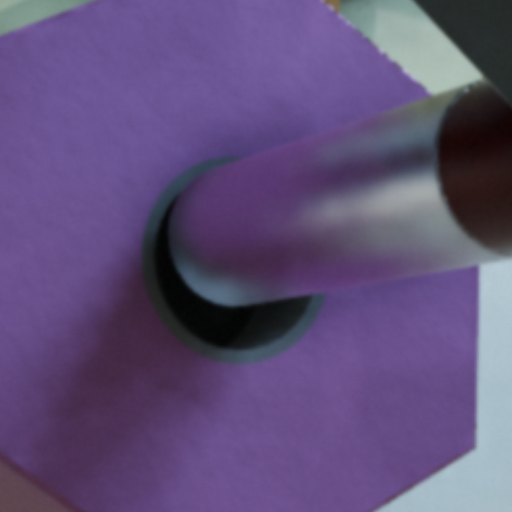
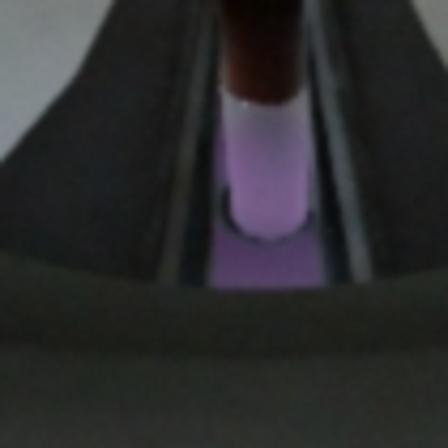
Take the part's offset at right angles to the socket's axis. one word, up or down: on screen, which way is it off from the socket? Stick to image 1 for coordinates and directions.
up
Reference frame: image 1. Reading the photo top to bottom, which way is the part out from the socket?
Toward the top
